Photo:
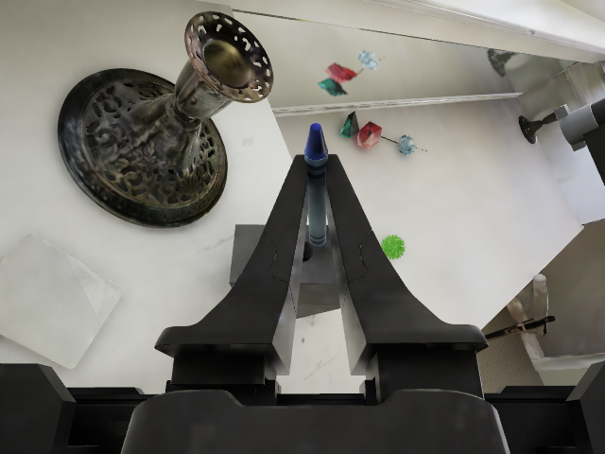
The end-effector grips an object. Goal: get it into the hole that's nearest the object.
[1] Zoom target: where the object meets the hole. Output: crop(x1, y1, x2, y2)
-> crop(260, 200, 360, 300)
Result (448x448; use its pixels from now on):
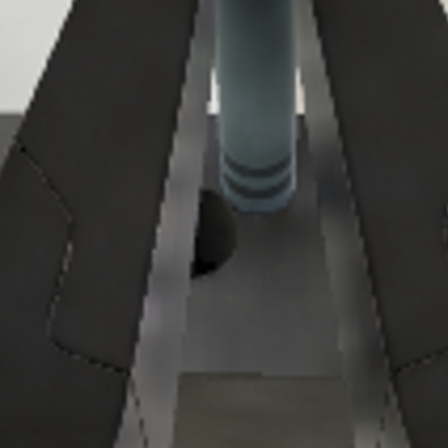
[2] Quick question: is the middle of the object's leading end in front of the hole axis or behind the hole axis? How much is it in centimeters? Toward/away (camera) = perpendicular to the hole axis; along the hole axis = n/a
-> behind, 0.2 cm
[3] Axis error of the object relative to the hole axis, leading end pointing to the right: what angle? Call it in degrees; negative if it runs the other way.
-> 0
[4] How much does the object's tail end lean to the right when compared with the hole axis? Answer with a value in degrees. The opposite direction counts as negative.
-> 0
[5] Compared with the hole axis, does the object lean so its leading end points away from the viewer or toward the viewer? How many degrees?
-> 0 degrees
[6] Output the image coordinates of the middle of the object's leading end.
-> x=258, y=188
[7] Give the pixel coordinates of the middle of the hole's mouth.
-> x=188, y=231
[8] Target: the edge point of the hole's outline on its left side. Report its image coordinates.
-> x=138, y=234
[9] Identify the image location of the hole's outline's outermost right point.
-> x=238, y=228
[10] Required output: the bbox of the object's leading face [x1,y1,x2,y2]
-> [224, 157, 293, 219]
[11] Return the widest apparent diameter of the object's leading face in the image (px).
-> 69 px
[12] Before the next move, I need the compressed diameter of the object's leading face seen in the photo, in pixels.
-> 62 px
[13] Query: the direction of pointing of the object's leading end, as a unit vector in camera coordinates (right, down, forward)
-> [0.04, 0.45, 0.89]
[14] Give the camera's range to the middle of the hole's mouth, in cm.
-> 21.2 cm
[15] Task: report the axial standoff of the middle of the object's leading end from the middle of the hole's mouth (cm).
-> 0.5 cm
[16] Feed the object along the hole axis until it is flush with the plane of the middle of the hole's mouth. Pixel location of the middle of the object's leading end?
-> x=259, y=208
